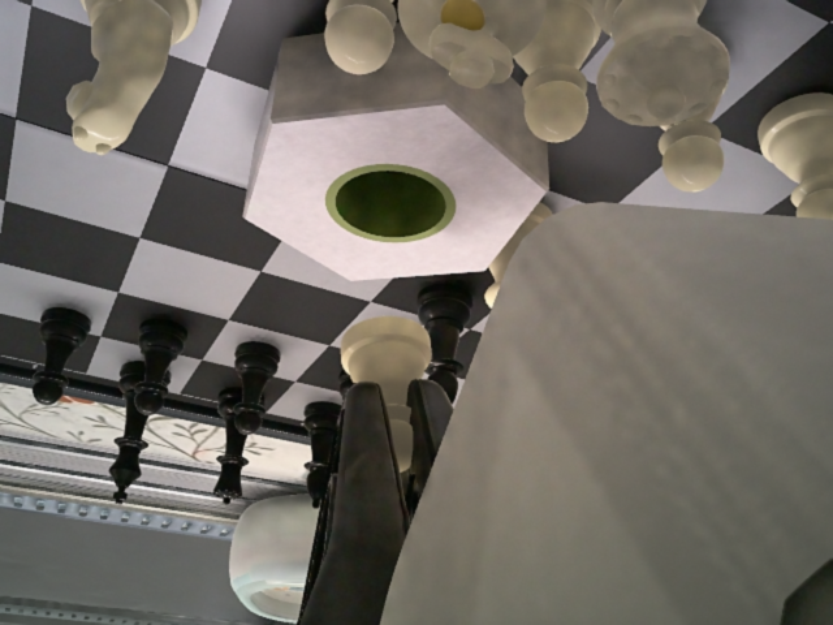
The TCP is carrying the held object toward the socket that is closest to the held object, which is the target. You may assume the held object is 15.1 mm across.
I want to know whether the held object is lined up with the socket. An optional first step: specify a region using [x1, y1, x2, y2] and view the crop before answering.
[220, 80, 640, 500]
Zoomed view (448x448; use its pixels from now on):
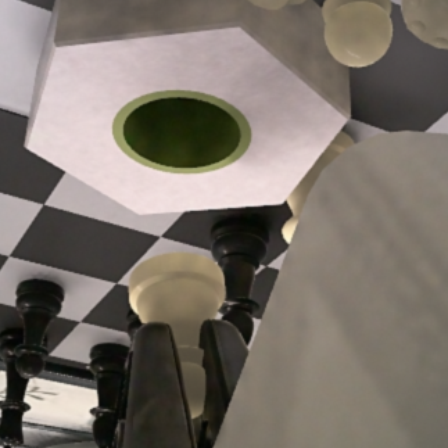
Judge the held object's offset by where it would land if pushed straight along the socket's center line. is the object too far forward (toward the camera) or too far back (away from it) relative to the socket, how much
too far back, 10.7 mm
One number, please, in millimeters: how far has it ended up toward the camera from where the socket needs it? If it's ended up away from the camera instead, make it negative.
-10.7 mm
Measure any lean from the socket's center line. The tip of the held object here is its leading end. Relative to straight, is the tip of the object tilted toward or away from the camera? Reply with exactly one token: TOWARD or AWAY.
AWAY
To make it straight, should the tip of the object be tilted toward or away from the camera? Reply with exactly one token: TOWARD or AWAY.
TOWARD
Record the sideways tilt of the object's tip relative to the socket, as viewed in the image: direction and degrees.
Left, 6°
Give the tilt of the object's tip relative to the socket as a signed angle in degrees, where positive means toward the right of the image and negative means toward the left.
-6°
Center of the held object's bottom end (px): (176, 279)
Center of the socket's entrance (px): (181, 134)
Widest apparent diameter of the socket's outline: 118 px
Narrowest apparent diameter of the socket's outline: 70 px
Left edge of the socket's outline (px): (122, 130)
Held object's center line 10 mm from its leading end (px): (180, 333)
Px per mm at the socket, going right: 6.3
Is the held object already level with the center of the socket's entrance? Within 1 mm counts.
No
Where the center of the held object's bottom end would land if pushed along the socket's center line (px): (182, 172)
